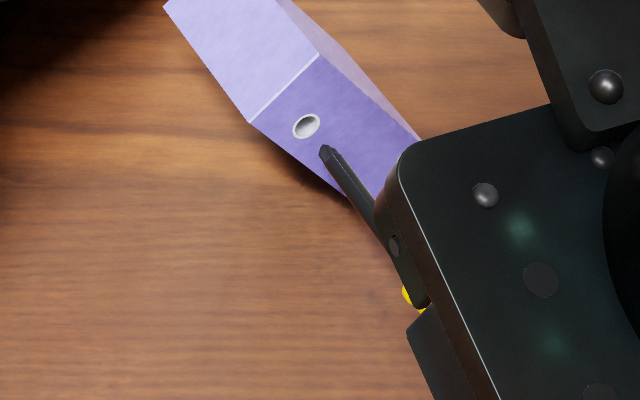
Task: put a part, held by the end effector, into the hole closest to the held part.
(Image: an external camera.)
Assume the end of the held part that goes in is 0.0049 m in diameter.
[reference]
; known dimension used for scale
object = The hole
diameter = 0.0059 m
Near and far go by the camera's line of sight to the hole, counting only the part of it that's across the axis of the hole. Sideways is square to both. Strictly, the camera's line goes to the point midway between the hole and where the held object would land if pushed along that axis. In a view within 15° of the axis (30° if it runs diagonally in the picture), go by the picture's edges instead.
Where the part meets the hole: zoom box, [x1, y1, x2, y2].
[240, 70, 380, 210]
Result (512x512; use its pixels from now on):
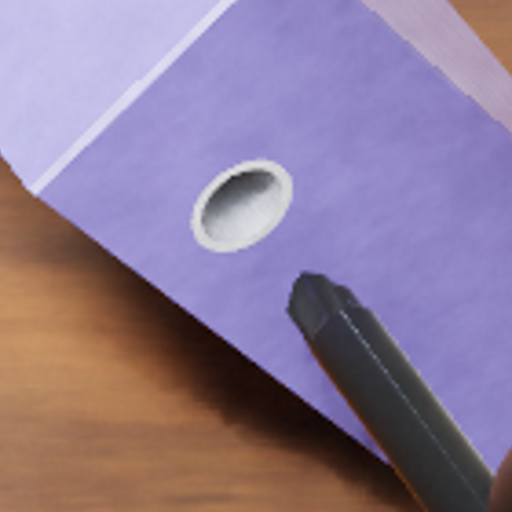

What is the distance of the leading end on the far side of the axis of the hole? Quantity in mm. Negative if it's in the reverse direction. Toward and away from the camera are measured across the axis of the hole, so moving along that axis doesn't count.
+5.1

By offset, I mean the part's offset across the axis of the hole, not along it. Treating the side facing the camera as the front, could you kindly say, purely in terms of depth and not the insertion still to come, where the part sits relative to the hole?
Behind it

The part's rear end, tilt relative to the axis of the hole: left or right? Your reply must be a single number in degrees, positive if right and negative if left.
-1.3

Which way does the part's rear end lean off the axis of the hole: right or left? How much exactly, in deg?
left, 1.3°

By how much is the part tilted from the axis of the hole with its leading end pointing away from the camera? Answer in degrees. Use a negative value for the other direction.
-1.6

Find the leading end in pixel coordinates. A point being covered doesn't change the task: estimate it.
(302, 278)

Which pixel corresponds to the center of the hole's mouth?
(242, 206)

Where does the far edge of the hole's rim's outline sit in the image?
(260, 230)

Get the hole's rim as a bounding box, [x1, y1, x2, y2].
[201, 169, 282, 242]

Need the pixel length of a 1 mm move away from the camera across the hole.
10.3

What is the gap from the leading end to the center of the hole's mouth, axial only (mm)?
3.6 mm

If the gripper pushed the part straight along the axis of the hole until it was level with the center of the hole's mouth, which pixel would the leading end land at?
(276, 245)

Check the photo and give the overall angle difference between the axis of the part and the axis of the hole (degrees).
2.1°

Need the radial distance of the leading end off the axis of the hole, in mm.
5.1 mm
